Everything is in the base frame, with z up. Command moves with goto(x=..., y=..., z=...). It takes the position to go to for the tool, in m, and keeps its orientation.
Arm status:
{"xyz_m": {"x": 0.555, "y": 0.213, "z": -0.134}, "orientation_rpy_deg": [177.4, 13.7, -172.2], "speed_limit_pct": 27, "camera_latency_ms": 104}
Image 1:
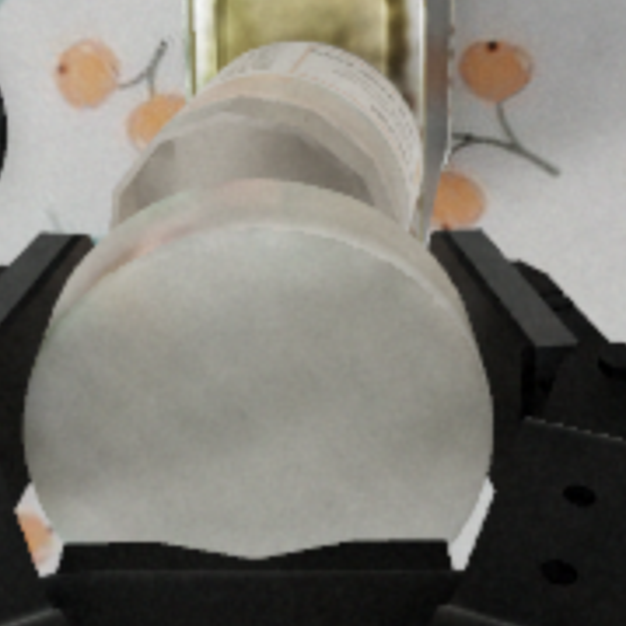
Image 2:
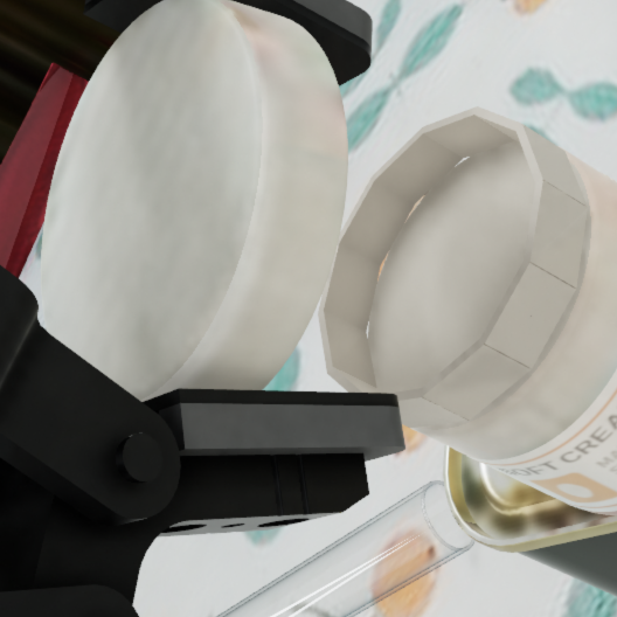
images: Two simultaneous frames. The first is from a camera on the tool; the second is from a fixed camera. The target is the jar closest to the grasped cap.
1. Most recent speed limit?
27%
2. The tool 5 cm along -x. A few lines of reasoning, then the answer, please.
Now at {"x": 0.555, "y": 0.213, "z": -0.134}
Move by {"x": -0.050, "y": 0.000, "z": 0.000}
x: 0.555 - 0.050 = 0.505
y: 0.213 + 0.000 = 0.213
z: -0.134 + 0.000 = -0.134
=> goto(x=0.505, y=0.213, z=-0.134)
